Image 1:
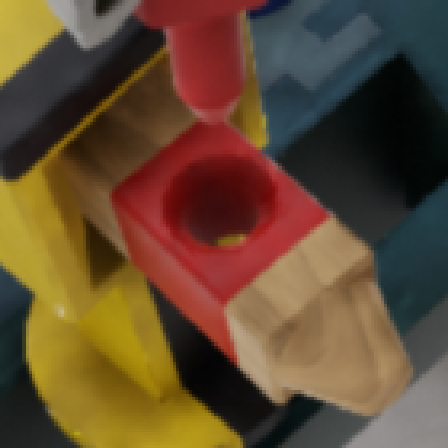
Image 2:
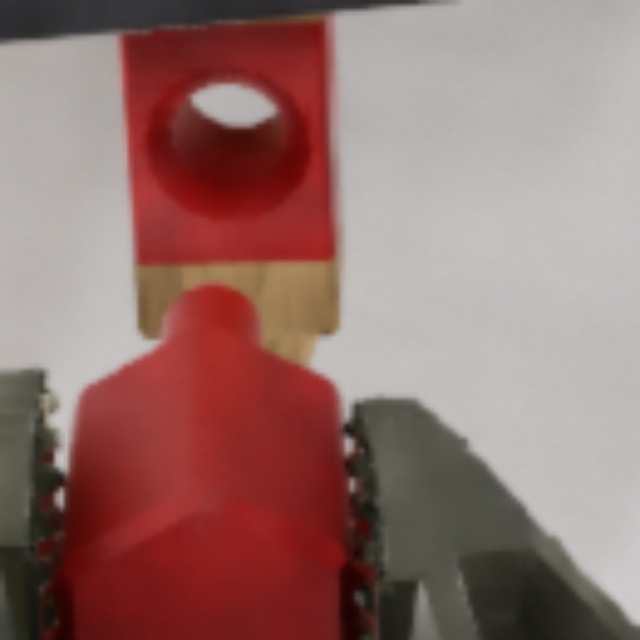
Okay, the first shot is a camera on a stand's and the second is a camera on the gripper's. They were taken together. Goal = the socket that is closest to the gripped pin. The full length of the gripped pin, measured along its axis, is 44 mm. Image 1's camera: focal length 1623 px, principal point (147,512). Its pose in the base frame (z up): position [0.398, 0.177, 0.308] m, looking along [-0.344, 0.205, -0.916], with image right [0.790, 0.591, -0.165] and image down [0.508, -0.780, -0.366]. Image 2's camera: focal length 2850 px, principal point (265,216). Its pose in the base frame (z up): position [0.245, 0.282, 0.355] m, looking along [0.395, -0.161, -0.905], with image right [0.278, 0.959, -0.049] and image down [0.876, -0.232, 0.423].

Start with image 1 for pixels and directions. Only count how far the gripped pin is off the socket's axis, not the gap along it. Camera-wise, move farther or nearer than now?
Farther

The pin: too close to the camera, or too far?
Too close
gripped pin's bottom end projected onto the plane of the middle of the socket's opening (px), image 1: (237,220)
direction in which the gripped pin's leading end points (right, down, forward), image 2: [-0.01, -0.41, 0.91]
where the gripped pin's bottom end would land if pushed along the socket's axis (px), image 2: (229,182)
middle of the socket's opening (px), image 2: (227,145)
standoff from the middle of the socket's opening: 19.9 mm
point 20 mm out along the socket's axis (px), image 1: (194,94)
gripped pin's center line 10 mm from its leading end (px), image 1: (205,44)
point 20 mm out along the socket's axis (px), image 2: (209,259)
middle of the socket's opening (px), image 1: (219,203)
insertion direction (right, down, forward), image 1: [0.16, 0.37, 0.92]
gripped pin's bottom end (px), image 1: (215,112)
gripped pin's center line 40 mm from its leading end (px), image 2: (209,602)
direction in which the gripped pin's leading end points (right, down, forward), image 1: [0.12, 0.41, 0.90]

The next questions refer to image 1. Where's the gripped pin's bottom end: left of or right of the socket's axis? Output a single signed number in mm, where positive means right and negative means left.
1.6
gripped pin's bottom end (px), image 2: (212,299)
